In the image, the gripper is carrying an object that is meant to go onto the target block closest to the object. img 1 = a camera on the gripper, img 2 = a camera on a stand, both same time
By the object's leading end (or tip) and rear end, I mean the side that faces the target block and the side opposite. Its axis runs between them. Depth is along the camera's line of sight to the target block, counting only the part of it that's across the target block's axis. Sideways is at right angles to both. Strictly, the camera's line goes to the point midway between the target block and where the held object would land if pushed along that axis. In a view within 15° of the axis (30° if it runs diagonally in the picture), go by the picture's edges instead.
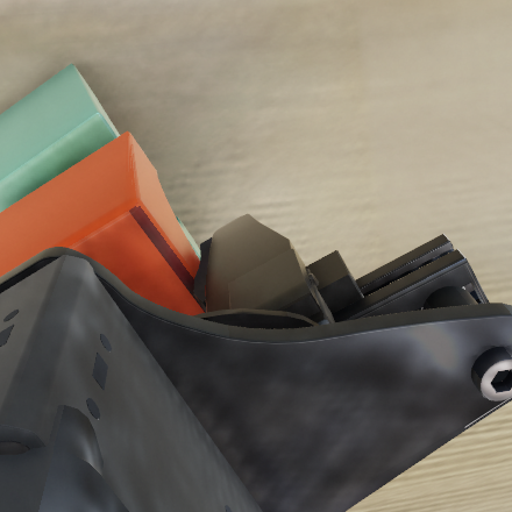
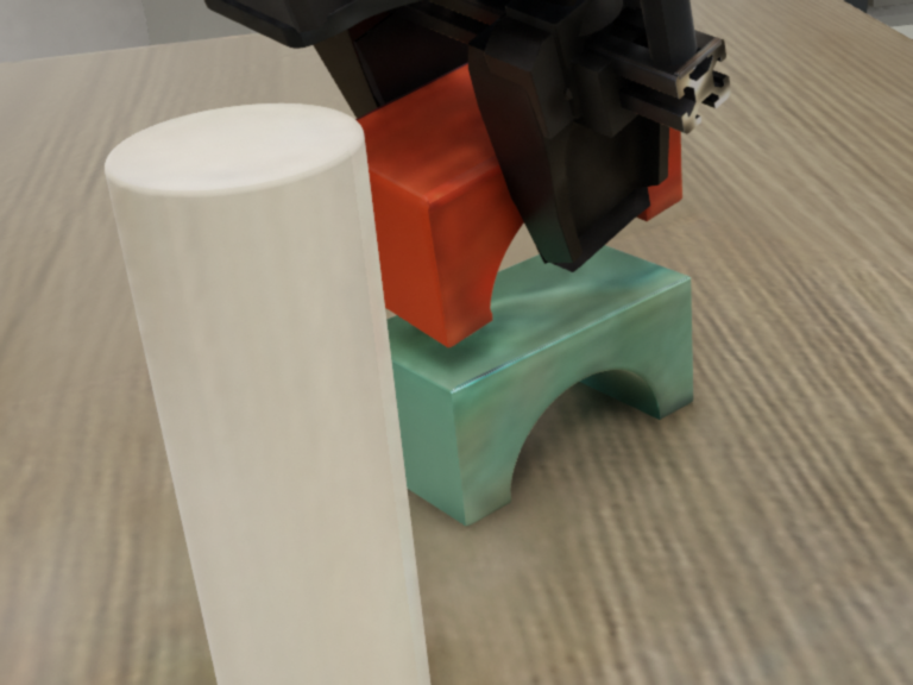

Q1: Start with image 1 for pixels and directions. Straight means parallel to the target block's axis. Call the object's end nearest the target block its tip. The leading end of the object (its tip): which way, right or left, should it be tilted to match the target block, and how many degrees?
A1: Left, 9°
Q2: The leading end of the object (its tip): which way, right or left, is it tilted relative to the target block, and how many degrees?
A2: Right, 9°
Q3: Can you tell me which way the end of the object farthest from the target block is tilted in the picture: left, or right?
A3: Left
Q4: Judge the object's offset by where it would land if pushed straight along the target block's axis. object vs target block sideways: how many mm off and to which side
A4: 3.4 mm, right
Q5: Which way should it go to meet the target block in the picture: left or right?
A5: Left
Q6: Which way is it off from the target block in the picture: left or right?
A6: Right
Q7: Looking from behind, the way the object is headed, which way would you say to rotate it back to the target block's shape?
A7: Clockwise.
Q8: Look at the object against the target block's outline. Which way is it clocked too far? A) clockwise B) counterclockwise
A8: B
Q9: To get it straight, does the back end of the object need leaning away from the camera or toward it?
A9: Away from the camera
